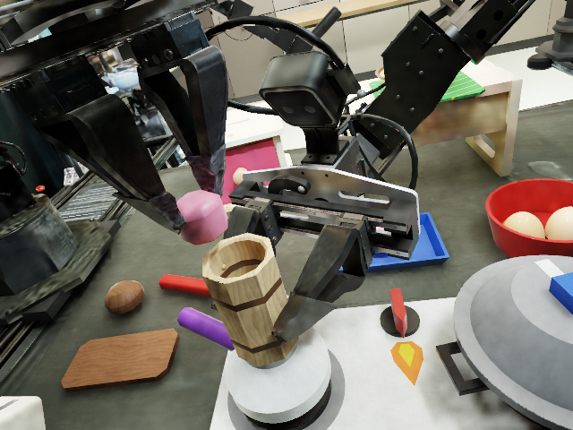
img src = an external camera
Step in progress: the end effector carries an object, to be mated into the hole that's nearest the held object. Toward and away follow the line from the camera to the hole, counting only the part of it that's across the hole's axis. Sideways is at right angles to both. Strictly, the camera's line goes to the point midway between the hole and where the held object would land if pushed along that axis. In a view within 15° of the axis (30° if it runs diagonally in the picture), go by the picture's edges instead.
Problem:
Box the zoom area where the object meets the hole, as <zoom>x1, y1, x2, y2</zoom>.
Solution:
<zoom>90, 140, 280, 330</zoom>
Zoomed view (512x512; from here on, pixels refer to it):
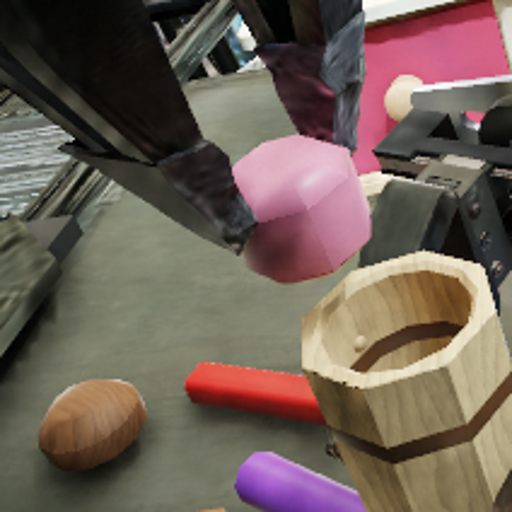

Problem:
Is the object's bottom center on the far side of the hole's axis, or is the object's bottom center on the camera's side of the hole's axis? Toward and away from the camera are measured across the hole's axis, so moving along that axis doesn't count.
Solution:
far side

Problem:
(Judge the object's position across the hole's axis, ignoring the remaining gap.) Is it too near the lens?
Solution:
No

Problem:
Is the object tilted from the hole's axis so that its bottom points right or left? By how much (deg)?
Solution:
1 degree right

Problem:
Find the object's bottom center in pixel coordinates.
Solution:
[317, 253]

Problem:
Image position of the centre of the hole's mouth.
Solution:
[396, 314]

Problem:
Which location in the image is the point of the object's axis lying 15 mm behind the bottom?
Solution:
[293, 199]

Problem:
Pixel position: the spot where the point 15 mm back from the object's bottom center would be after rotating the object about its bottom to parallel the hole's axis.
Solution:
[294, 197]

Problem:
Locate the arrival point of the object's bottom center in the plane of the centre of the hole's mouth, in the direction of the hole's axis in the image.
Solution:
[335, 298]

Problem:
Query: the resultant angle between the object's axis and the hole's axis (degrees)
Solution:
4
